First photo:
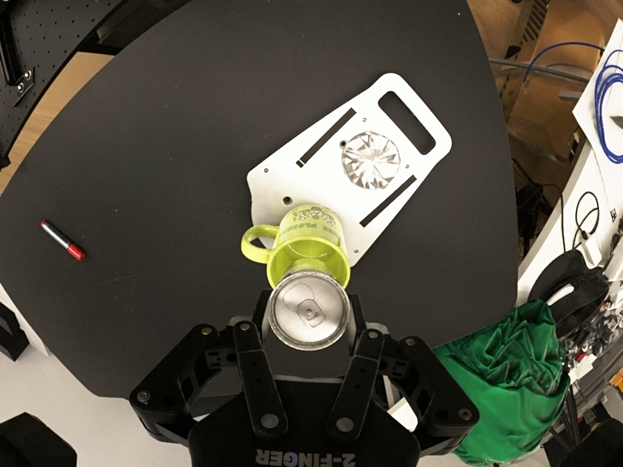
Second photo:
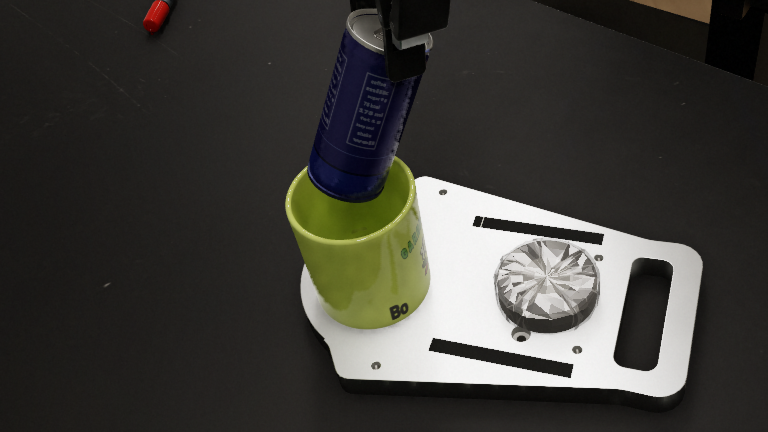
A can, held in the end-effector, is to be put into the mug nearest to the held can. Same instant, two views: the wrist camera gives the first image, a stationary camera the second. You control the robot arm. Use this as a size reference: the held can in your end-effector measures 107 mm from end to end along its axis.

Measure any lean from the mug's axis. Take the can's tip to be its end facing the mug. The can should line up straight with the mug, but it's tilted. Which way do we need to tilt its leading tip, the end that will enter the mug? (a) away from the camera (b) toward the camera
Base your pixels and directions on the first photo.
b
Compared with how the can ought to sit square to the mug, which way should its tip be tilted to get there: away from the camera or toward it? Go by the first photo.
Toward it
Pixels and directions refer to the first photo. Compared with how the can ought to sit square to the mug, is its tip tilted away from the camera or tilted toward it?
Away from the camera
